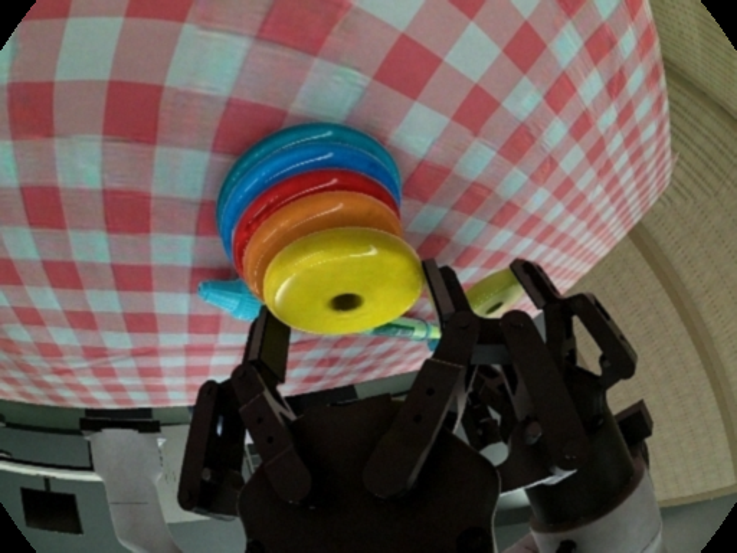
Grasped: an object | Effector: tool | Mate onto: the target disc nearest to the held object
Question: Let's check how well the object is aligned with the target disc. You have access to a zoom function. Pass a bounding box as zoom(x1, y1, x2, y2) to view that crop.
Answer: zoom(190, 90, 520, 420)
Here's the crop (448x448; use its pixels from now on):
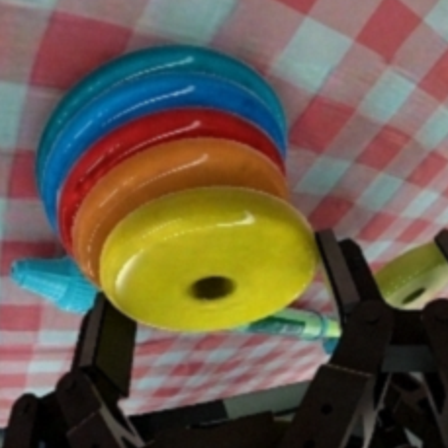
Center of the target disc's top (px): x=189, y=245

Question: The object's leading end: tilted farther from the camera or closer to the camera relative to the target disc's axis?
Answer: Farther

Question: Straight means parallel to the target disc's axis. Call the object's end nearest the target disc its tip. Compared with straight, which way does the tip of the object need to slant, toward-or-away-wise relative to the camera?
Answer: Toward the camera
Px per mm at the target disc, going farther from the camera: 1.5
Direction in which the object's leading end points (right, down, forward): [-0.15, -0.81, 0.57]
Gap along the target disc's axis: 11 mm

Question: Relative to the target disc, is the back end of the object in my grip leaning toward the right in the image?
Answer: No
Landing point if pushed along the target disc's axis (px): x=199, y=233
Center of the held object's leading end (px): x=208, y=256

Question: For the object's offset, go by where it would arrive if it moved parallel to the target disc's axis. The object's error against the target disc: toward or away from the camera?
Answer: Toward
